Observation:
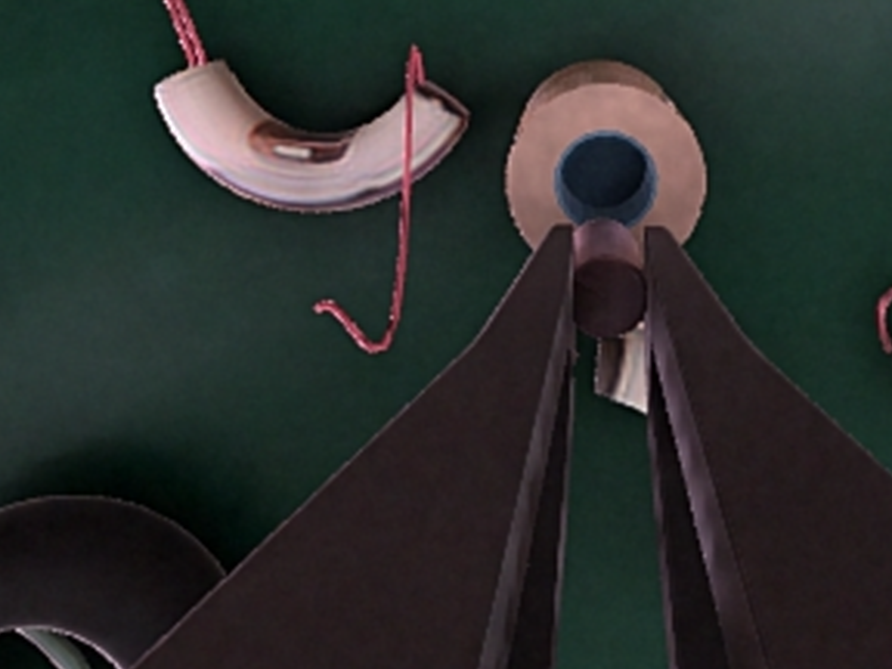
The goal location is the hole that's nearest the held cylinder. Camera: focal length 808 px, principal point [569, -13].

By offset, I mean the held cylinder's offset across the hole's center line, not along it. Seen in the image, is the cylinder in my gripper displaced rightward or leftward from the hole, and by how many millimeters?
Leftward, 1.9 mm
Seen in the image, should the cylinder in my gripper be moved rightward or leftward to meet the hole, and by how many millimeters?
Rightward, 1.9 mm
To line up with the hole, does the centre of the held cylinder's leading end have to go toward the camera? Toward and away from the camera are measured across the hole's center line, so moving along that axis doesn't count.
yes
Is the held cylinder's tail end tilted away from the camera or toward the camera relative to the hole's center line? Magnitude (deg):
toward, 2°
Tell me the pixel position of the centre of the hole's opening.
[605, 182]
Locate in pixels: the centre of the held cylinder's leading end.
[602, 252]
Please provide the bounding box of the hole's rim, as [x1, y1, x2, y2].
[559, 135, 652, 228]
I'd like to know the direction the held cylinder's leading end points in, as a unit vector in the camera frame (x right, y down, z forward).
[0.01, 0.01, 1.00]
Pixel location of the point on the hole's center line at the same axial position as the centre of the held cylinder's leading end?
[607, 189]
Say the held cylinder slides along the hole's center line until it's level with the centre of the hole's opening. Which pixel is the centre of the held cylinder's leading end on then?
[601, 242]
